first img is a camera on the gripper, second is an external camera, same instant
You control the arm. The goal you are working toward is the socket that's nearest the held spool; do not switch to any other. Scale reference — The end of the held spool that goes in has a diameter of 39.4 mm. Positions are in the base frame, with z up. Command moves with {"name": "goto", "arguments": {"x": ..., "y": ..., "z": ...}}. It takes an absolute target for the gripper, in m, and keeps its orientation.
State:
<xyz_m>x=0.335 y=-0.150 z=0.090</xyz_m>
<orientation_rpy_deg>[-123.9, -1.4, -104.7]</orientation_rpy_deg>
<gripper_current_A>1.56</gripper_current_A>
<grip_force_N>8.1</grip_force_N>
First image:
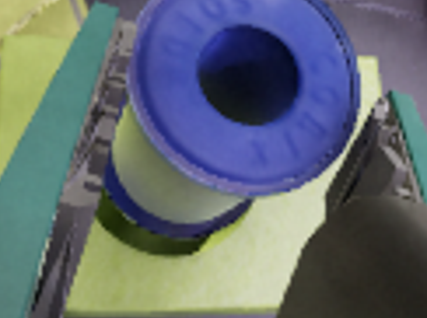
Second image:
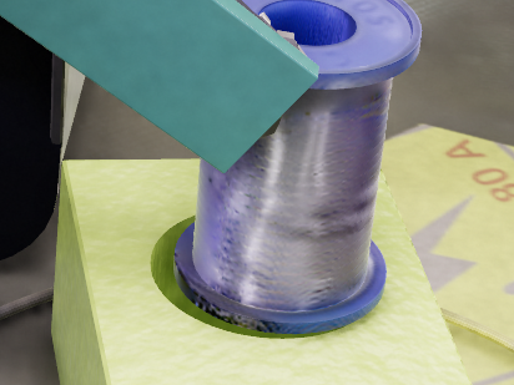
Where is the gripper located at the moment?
x=0.335 y=-0.150 z=0.090
